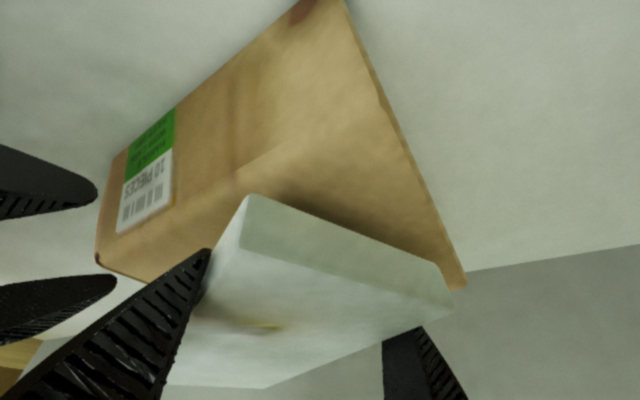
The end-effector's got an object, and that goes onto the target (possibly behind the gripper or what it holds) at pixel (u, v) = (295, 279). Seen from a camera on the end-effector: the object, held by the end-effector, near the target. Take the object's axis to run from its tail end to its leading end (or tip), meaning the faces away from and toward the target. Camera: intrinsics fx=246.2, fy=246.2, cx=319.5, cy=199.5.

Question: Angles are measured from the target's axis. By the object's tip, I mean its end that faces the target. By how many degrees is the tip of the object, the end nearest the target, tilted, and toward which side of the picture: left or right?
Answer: 2° to the left

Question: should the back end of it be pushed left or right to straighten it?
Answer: left

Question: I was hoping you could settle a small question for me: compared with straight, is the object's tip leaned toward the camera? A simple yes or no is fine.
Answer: No

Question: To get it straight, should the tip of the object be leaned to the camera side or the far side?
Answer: Lean it 2° to the camera side.

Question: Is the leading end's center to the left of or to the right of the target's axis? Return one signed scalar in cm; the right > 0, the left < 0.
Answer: -1.7

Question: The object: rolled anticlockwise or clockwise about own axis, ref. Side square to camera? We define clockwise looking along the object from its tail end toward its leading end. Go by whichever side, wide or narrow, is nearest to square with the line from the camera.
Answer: clockwise

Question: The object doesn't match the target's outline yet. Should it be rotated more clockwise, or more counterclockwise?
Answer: It should be rotated more clockwise.

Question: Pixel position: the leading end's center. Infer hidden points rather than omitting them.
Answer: [263, 314]

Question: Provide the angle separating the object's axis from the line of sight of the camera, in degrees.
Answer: 70

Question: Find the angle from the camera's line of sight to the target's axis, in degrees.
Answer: 65

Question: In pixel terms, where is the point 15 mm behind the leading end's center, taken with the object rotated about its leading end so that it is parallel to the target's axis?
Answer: [259, 343]

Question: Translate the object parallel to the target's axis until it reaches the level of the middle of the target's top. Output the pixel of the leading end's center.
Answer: [268, 278]
